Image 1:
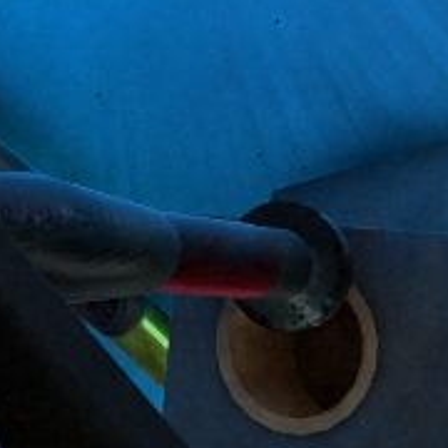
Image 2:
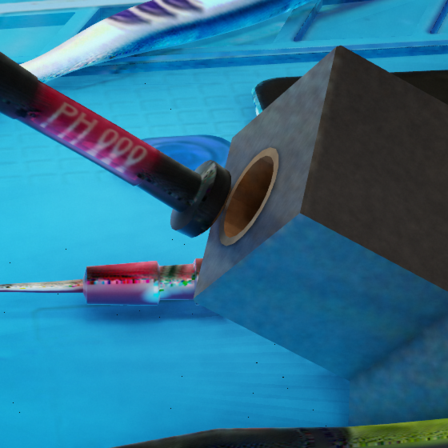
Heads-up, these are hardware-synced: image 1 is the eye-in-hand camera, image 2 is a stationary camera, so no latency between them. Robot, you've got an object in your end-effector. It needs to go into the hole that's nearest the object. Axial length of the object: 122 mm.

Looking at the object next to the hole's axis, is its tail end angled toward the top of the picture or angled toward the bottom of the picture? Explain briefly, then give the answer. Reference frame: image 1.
Leading end at (297, 266)
50 mm back along its center line: (99, 248)
If it were straight, that would be at (95, 217)
The difference has a component of 30.4 px toward the bottom of the picture
At about 11.09 px/mm, that's 30.4 / 11.09 = 2.7 mm
Its tail end leans asin(2.7 / 50) = 3° that way, so its leading end points toward the top of the picture
Answer: Down
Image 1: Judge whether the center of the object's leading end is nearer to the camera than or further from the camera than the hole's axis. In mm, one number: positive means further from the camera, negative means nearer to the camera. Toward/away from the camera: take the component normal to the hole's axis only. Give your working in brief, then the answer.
Image 1: leading end at (297, 266), hole at (294, 343)
Image 2: leading end at (211, 206), hole at (248, 196)
Let g be the gap along the axis, d the offset away from image 1's camera, and s the offset downward in image 1
s ≈ -8.6 mm
In image 1 it looks 0.5 mm out along the axis: 0.37 g + 0.93 d + 0.05 s = 0.5
In image 2 it looks 5.1 mm out along the axis: 0.94 g - 0.19 d - 0.27 s = 5.1
Solving: g = 2.9 mm, d = -0.2 mm
Answer: -0.2
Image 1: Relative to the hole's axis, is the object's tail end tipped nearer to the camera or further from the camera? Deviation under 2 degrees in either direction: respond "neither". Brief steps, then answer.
If it were straight, the object would be seen about 22° from end-on
It's seen about 21° from end-on
Its tail end leans 22 - 21 = 1° nearer to the camera, so its leading end points further from the camera
Answer: neither
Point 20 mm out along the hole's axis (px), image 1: (225, 333)
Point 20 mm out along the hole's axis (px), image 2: (156, 147)
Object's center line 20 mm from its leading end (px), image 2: (123, 154)
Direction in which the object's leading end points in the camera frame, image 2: [0.81, 0.47, 0.35]
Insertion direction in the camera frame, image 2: [0.84, 0.44, 0.32]
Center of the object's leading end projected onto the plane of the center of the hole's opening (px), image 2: (225, 213)
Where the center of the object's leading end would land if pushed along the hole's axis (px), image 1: (306, 268)
